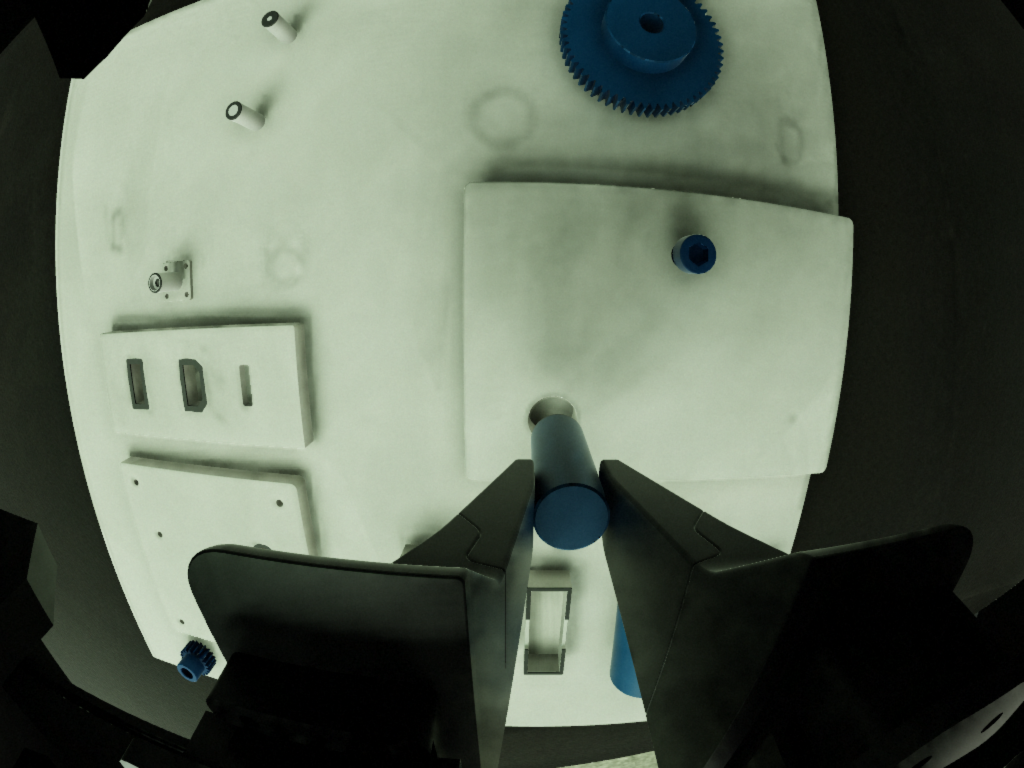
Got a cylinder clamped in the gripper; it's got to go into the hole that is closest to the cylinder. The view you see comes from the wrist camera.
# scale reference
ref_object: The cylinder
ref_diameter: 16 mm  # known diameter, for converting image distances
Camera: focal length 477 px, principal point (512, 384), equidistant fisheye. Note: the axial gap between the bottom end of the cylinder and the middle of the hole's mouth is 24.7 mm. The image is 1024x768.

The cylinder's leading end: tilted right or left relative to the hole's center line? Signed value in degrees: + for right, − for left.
0.4
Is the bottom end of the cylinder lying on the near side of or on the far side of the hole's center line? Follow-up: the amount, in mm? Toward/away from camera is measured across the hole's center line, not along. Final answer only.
2 mm to the near side
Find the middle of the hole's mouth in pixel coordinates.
(552, 420)
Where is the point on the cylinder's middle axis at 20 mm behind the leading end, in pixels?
(562, 464)
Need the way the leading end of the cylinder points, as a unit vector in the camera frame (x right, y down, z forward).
[0.03, -0.22, 0.97]
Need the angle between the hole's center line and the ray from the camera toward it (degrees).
17.8
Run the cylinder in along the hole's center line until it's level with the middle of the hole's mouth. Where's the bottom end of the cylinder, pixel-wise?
(552, 415)
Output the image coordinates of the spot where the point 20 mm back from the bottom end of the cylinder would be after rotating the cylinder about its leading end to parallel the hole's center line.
(562, 464)
